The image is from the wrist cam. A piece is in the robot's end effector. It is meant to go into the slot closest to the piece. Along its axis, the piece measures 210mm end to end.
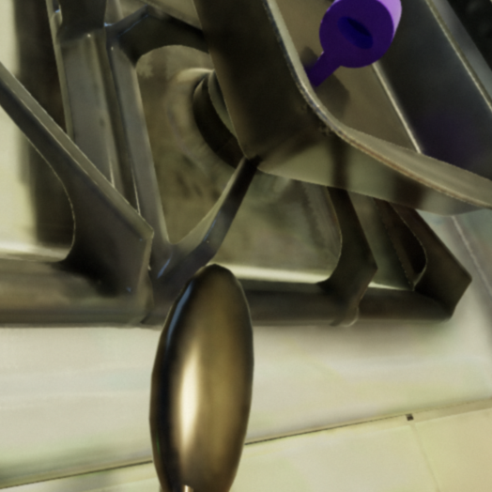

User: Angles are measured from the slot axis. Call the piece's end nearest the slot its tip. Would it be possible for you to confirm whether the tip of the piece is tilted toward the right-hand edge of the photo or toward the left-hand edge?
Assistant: It is tilted toward the left-hand edge.
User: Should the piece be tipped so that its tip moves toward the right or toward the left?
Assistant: Its tip should move toward the right.
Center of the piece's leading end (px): (223, 267)
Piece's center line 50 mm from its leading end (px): (186, 466)
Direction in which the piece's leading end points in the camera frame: [0.19, -0.63, 0.76]
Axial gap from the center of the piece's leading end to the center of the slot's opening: 198.4 mm
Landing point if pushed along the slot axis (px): (354, 32)
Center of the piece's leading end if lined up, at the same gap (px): (225, 268)
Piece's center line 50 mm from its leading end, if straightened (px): (126, 442)
